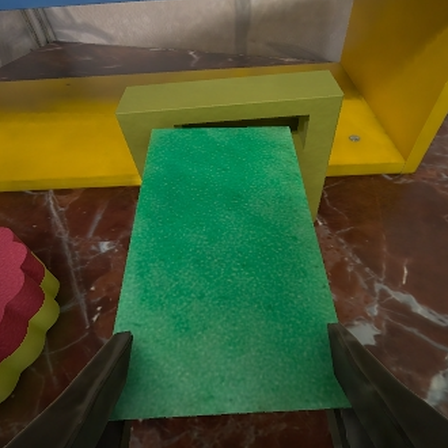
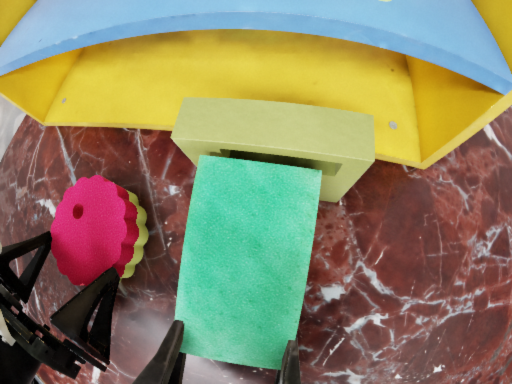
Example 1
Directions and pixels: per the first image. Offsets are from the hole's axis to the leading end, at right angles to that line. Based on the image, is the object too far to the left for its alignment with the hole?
Yes

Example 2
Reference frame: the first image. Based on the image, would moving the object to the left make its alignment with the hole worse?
Yes

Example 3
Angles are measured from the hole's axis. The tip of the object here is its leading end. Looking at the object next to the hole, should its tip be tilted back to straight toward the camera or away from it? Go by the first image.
Its tip should be tilted back away from the camera.

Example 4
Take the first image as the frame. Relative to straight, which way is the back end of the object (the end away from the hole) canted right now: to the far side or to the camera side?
Far side

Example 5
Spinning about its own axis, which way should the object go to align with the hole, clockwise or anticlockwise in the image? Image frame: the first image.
It should go anticlockwise.
